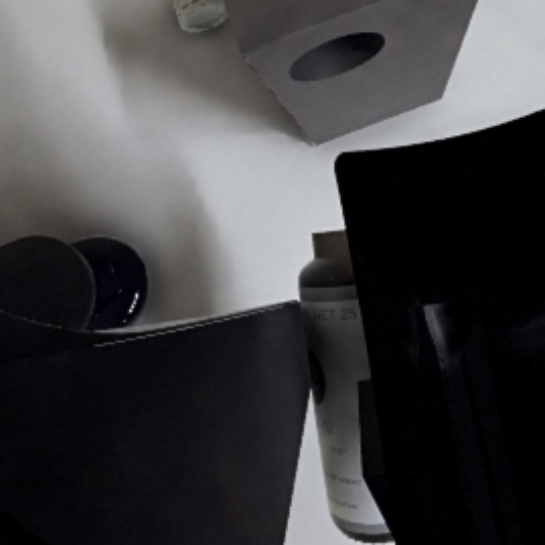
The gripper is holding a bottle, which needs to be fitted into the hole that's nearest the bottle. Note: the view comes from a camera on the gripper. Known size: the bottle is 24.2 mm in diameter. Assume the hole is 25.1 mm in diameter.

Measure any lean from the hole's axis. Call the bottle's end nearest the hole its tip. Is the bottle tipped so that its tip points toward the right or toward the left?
Its tip points toward the right.
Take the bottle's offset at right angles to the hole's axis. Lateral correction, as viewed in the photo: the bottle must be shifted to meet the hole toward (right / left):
Right
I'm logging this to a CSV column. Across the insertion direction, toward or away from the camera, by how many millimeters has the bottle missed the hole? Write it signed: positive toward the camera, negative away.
9.4
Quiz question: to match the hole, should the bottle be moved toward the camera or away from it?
Away from it
